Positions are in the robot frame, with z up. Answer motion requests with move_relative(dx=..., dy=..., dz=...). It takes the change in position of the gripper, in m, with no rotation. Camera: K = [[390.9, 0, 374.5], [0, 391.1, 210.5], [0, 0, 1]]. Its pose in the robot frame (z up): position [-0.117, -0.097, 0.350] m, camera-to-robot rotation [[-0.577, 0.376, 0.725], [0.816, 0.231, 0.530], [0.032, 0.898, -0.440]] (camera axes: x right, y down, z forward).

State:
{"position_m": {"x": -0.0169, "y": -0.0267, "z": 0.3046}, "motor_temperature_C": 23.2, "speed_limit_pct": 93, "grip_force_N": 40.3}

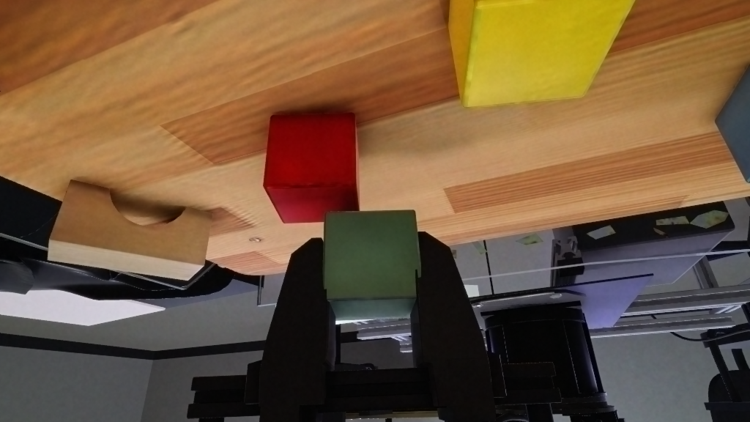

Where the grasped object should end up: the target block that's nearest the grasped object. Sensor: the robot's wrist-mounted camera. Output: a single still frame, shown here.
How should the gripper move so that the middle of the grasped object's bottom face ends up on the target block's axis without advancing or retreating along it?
move_relative(dx=0.0087, dy=-0.0168, dz=0.0000)

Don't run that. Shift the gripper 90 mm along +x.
move_relative(dx=0.0900, dy=0.0000, dz=0.0000)

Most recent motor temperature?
23.2 C
